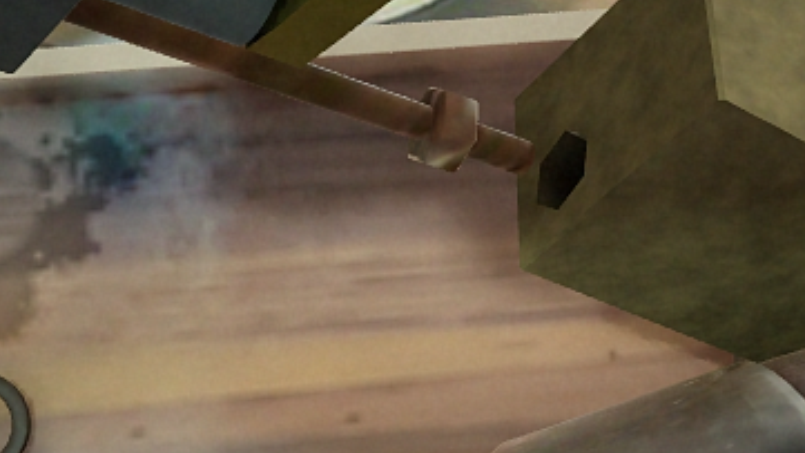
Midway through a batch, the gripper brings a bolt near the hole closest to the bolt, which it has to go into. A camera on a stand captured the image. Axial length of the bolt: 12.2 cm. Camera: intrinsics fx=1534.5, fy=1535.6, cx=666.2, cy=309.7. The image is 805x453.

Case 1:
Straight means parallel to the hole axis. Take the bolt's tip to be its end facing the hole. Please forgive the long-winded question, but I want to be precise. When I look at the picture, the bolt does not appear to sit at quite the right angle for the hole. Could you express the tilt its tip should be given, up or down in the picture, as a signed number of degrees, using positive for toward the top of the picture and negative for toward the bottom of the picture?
-4°
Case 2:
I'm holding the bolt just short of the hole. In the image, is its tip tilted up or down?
Up
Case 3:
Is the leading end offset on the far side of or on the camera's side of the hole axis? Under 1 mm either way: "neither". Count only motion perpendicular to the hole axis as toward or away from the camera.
Far side
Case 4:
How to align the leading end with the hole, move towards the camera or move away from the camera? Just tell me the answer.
Towards
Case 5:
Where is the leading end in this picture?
(525, 158)
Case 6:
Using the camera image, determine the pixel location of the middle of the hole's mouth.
(561, 169)
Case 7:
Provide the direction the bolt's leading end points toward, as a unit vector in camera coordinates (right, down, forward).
[0.79, 0.23, 0.57]
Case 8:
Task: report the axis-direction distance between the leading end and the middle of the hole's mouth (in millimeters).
2
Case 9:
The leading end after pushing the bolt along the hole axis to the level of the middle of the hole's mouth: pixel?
(539, 164)
